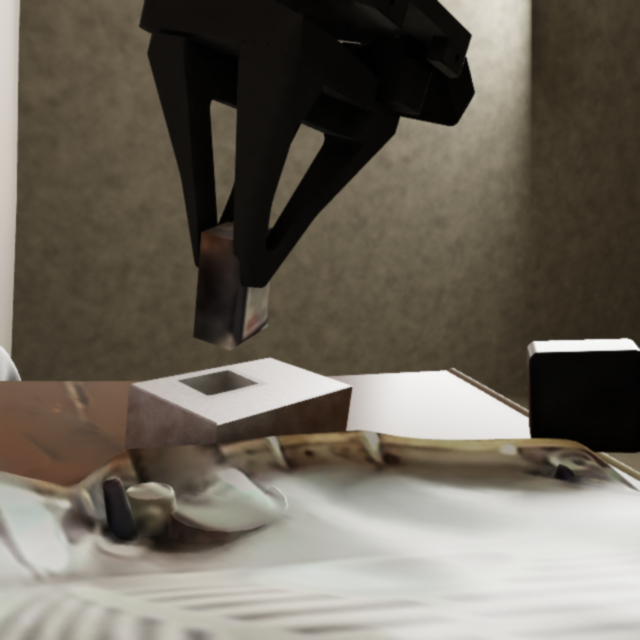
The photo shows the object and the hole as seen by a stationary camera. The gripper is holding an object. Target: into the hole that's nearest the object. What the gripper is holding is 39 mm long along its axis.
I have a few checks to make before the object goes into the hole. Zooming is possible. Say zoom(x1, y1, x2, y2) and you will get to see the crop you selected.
zoom(80, 180, 380, 480)
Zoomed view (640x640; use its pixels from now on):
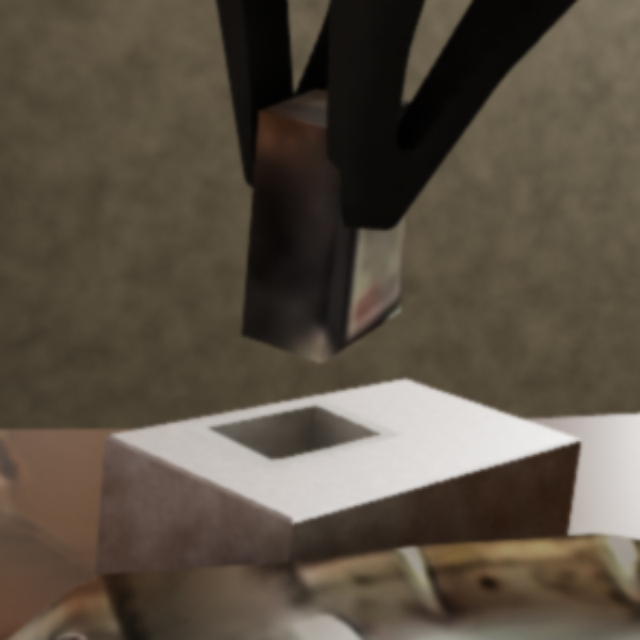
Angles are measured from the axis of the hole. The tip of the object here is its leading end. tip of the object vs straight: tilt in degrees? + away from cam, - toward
+10.9°
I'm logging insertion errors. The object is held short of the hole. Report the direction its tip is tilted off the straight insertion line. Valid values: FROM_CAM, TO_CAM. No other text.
FROM_CAM
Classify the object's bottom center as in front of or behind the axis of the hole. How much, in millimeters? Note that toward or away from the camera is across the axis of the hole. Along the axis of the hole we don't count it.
In front, 26 mm
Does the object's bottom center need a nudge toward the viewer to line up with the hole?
No
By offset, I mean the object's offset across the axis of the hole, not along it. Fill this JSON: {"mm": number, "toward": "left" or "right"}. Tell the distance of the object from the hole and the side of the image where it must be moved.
{"mm": 3, "toward": "left"}
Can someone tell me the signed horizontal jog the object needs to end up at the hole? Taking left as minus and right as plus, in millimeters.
-3 mm
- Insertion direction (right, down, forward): [-0.13, 0.97, 0.20]
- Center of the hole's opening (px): [296, 431]
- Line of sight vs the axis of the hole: 72.2°
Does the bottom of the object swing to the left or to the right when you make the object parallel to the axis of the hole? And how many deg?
Left, 4.4°
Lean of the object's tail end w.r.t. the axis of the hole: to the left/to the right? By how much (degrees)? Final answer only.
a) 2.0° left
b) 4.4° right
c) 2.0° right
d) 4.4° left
d
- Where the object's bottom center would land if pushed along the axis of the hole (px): [307, 476]
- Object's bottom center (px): [323, 323]
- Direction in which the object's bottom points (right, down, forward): [-0.07, 0.92, 0.39]
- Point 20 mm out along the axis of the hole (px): [306, 335]
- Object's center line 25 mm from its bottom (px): [326, 189]
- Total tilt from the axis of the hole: 11.8°
